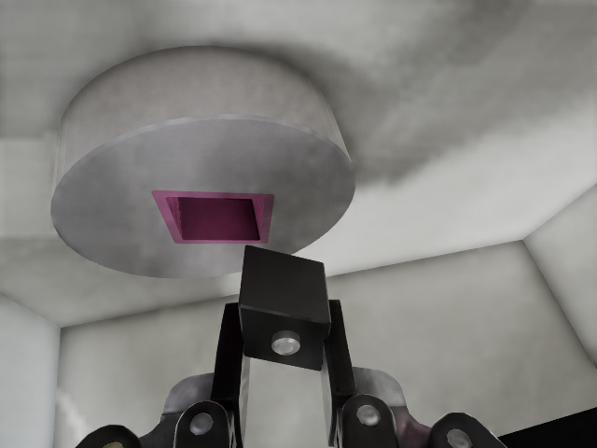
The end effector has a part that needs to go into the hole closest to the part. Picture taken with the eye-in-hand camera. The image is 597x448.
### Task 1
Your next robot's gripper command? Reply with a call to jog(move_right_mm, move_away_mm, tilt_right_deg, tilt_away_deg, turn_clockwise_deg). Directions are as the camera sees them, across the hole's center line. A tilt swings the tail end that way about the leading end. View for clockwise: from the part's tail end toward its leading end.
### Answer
jog(-16.6, -19.8, 11, 24, 0)
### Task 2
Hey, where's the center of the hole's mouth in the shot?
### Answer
[219, 221]
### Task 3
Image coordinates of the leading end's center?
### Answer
[283, 279]
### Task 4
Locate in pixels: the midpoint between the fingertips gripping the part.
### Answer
[284, 322]
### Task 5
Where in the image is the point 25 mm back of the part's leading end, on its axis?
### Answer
[283, 342]
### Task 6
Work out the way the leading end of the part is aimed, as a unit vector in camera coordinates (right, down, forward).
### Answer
[-0.03, -0.62, 0.79]
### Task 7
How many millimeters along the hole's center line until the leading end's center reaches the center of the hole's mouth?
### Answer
15.4 mm
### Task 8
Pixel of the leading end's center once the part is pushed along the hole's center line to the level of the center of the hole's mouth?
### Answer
[274, 239]
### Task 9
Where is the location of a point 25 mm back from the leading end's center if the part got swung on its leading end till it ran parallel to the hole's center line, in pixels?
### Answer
[300, 353]
